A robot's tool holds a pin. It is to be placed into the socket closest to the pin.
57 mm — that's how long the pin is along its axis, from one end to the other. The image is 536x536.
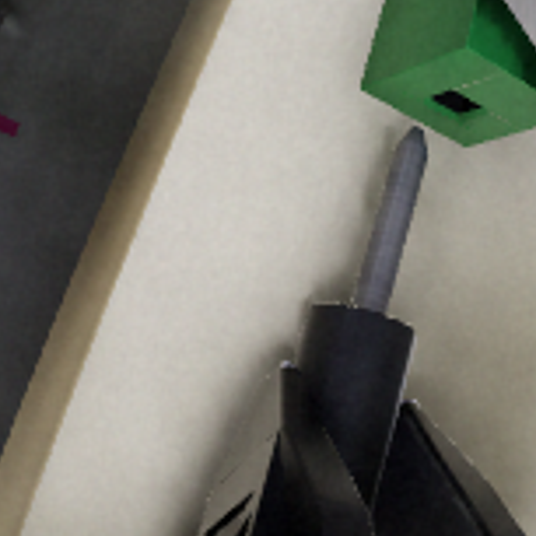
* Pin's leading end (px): x=417, y=127
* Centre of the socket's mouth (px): x=455, y=105
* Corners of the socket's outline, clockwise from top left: x=426, y=100, x=452, y=90, x=484, y=109, x=457, y=118
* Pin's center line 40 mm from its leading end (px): x=344, y=395
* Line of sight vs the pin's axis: 66°
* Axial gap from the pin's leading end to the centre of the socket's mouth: 5.7 mm
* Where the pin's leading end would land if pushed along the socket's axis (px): x=426, y=93

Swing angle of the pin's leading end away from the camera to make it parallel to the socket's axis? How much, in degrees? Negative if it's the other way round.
+1
